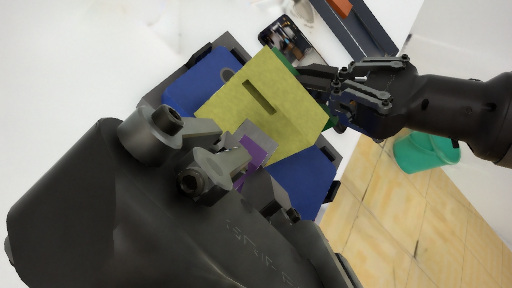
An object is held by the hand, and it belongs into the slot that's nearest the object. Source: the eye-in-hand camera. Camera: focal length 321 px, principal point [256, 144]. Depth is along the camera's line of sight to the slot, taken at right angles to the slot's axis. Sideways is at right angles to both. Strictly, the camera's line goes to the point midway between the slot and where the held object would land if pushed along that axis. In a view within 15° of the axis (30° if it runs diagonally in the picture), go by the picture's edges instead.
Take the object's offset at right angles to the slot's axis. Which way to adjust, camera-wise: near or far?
Near.
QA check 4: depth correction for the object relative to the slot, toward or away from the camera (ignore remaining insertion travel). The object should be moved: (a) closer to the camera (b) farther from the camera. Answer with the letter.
a
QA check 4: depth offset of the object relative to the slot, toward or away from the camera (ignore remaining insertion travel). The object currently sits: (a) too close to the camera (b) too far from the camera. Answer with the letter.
b
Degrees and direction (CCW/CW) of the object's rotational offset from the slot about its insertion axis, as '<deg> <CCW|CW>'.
11 CCW
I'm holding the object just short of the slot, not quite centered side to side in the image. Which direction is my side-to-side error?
Rightward.
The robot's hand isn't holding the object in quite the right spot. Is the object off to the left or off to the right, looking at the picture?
It's off to the right.
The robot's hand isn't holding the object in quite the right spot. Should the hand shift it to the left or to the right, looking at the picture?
It should shift it to the left.
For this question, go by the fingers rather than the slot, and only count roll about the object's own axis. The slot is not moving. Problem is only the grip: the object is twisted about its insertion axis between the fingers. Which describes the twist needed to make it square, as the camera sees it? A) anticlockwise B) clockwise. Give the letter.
B
